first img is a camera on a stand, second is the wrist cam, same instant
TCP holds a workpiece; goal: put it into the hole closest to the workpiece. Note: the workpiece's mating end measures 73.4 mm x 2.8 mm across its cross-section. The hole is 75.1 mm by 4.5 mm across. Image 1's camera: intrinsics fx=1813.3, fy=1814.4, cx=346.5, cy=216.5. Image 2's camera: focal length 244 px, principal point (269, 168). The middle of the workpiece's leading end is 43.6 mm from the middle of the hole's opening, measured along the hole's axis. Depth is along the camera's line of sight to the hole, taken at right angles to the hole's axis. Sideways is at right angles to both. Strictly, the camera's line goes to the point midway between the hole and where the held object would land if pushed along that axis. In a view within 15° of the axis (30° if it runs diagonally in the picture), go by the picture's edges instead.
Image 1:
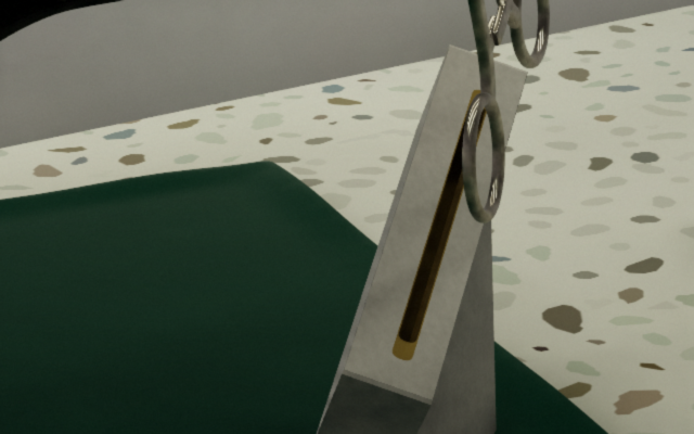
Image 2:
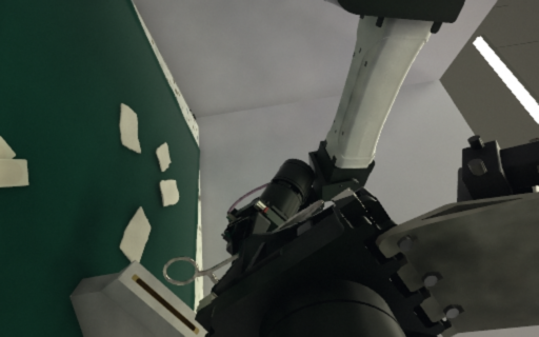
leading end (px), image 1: (518, 127)
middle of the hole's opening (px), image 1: (444, 217)
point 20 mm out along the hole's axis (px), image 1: (463, 174)
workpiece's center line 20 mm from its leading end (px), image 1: (503, 62)
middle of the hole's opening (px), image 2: (166, 305)
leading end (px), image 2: (186, 300)
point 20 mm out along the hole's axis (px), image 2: (177, 299)
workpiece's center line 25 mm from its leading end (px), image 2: (210, 283)
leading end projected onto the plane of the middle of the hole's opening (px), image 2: (161, 312)
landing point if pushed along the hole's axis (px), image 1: (471, 227)

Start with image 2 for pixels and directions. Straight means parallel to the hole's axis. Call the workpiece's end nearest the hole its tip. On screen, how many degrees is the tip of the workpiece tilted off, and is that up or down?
9°, down

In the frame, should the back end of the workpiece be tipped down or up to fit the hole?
down

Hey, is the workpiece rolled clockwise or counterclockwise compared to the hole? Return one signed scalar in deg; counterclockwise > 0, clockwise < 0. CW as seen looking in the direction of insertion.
0

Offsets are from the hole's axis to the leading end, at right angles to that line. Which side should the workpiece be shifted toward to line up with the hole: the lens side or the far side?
the far side

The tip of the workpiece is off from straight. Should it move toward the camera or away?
away

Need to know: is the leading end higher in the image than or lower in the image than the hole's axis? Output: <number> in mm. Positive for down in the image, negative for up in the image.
4

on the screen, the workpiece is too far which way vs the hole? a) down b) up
a
